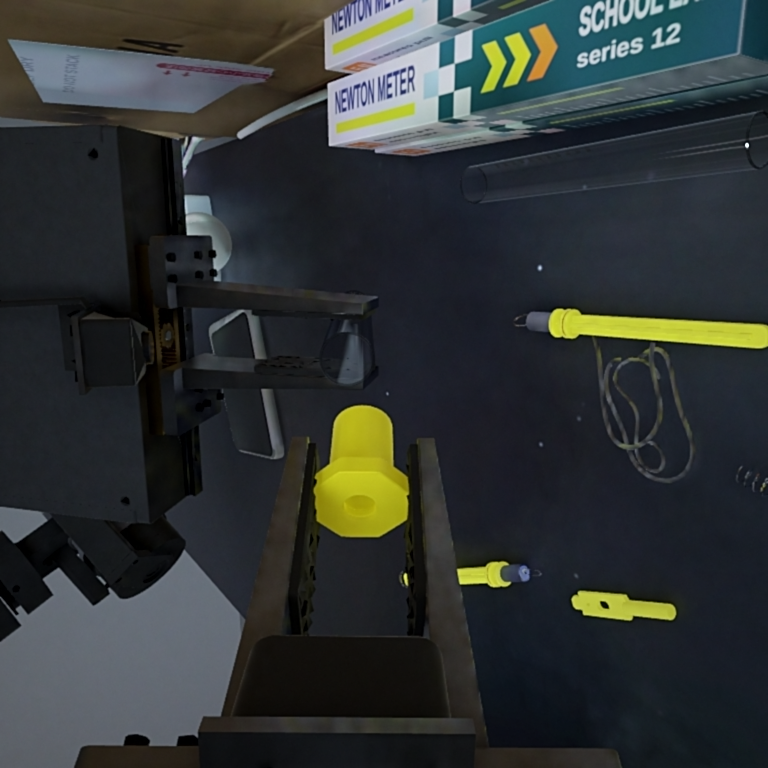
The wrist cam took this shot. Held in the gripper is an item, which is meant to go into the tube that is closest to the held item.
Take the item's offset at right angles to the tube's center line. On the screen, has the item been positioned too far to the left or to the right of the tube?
It has been positioned too far to the right.
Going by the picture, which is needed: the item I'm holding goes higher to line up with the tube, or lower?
higher
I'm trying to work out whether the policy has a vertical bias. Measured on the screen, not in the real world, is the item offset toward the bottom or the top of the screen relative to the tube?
Bottom
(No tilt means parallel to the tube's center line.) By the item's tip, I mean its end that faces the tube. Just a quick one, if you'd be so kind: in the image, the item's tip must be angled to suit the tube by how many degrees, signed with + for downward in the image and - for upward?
+24°
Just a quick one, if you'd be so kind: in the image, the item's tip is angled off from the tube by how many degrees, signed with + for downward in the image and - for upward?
-24°
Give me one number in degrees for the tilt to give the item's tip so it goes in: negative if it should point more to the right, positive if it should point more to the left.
+2°
